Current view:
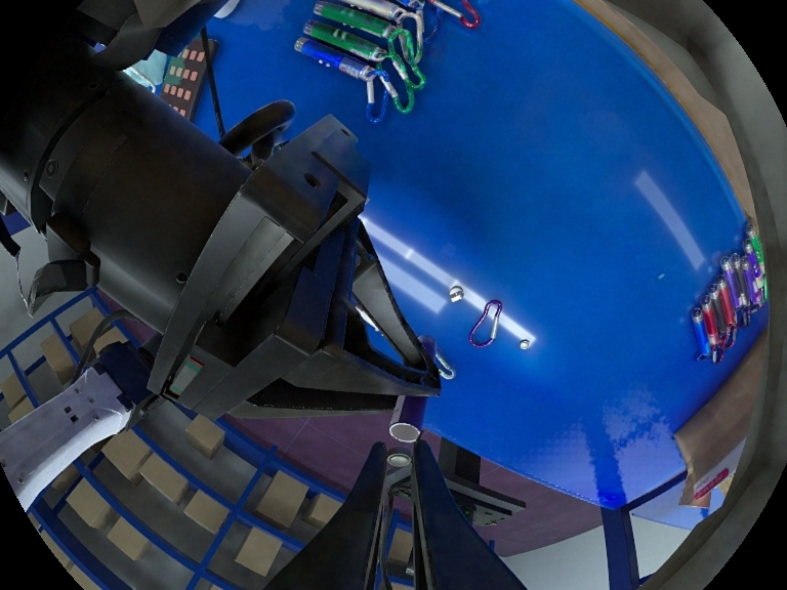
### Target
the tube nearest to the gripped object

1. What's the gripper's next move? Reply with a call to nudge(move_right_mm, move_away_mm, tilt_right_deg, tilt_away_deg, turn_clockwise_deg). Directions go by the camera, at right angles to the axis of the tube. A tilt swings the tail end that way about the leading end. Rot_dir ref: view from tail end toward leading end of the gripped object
nudge(-0.1, 2.3, -10, 6, 0)

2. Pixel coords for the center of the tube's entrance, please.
(404, 432)

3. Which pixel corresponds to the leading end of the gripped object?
(399, 453)

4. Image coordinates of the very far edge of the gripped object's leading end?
(397, 460)

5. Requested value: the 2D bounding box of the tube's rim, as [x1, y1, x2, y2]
[391, 424, 418, 440]

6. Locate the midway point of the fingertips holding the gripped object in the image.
(400, 451)

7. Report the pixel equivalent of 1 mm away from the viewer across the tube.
1.5

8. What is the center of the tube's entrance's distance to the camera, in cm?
11.8 cm

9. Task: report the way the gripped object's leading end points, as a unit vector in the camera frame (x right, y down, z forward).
[0.04, -0.38, 0.92]

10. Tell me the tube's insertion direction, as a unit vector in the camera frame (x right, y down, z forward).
[0.23, -0.44, 0.87]

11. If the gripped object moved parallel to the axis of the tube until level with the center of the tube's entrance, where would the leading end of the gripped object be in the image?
(405, 429)
